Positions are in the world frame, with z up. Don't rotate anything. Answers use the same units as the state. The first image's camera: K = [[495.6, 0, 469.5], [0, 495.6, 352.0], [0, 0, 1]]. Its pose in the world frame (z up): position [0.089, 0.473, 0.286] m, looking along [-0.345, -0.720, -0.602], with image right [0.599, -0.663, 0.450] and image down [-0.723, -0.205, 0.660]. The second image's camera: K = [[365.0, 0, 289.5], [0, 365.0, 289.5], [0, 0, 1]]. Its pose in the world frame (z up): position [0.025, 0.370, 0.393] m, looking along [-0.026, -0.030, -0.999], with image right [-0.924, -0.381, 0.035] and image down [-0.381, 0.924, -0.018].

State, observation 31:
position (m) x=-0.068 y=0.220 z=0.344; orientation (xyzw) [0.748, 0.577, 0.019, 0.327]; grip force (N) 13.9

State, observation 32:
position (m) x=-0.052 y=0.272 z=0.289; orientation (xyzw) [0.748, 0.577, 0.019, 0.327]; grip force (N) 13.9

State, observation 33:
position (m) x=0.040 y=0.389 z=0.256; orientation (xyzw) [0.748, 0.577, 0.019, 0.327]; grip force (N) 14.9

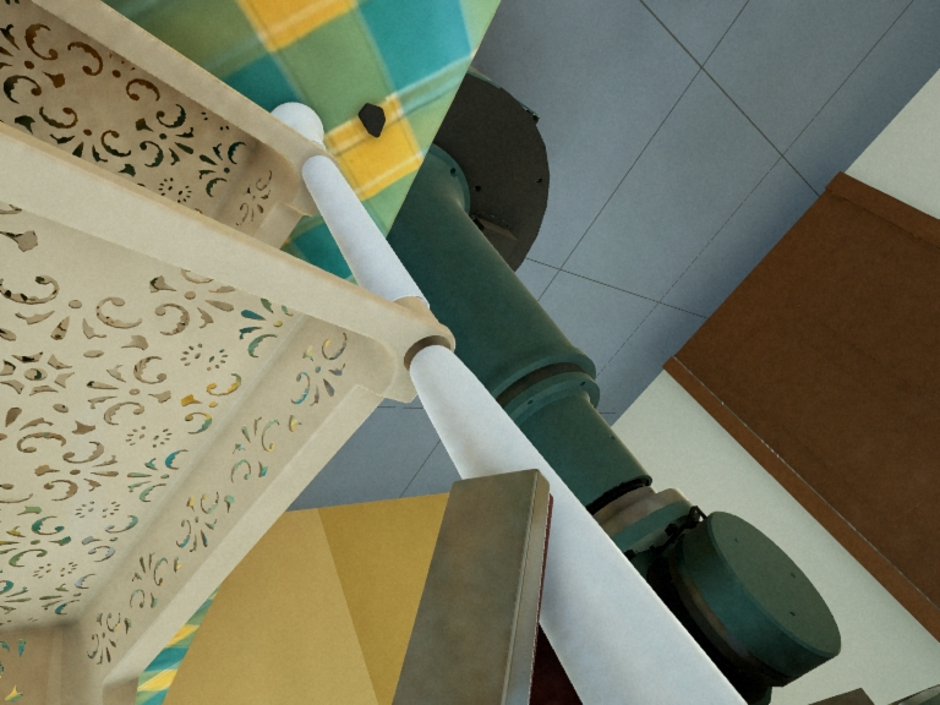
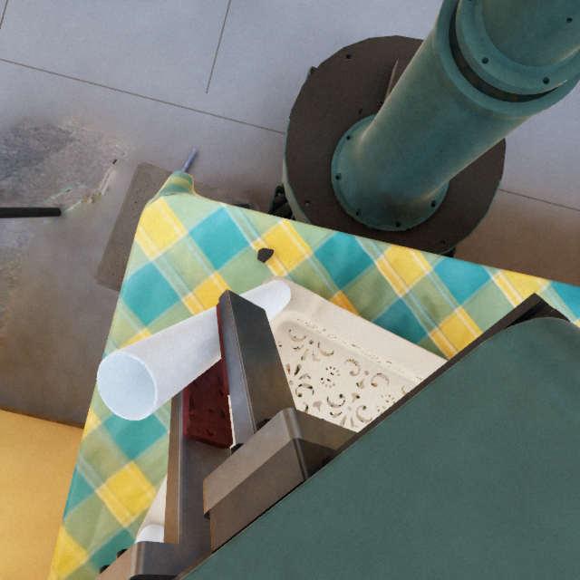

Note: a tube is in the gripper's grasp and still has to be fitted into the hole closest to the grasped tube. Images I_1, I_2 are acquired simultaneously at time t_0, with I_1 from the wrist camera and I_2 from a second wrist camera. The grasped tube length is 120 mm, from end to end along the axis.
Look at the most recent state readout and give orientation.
[0.748, 0.577, 0.019, 0.327]
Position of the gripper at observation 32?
x=-0.052 y=0.272 z=0.289
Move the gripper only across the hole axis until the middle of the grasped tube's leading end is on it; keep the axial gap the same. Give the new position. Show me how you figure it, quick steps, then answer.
Now at x=0.040 y=0.389 z=0.256
Move by x=0.001 y=0.000 z=0.000
x: 0.040 + 0.001 = 0.041
y: 0.389 + 0.000 = 0.389
z: 0.256 + 0.000 = 0.256
Answer: x=0.041 y=0.389 z=0.256
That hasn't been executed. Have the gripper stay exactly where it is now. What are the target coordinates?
x=0.040 y=0.389 z=0.256
